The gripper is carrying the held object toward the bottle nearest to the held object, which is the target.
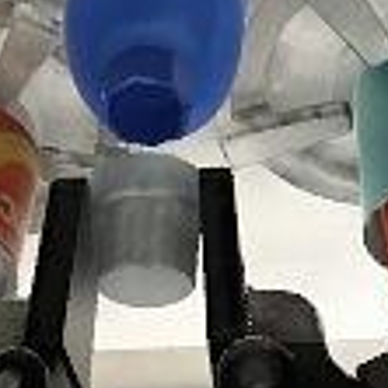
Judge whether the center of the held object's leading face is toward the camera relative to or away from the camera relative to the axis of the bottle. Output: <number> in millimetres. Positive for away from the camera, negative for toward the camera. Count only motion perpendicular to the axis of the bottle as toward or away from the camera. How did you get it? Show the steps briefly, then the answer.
Leading end at (147, 185), bottle at (144, 113)
Gap along the axis ≈ 10.8 mm
Pushed straight on, it lands at (150, 150)
Its miss has a component of 36.9 px away from the camera
Scale that way ≈ 3.53 px/mm
Offset = 36.9 / 3.53 = 10.5 mm
Final answer: 10.5

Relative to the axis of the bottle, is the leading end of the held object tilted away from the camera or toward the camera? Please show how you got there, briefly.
If it were straight, the held object would be seen about 45° from end-on
It's seen about 56° from end-on
Its tail end leans 56 - 45 = 11° away from the camera, so its leading end points toward the camera
Final answer: toward

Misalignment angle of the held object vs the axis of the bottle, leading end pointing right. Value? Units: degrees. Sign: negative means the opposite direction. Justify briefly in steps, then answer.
Leading end at (147, 185)
20 mm back along its center line: (145, 271)
If it were straight, that would be at (141, 260)
The difference has a component of 5.5 px right
At about 5.26 px/mm, that's 5.5 / 5.26 = 1.0 mm
Its tail end leans asin(1.0 / 20) = 3° that way, so its leading end points left
Final answer: -3
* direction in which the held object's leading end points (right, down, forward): [0.04, -0.80, 0.59]
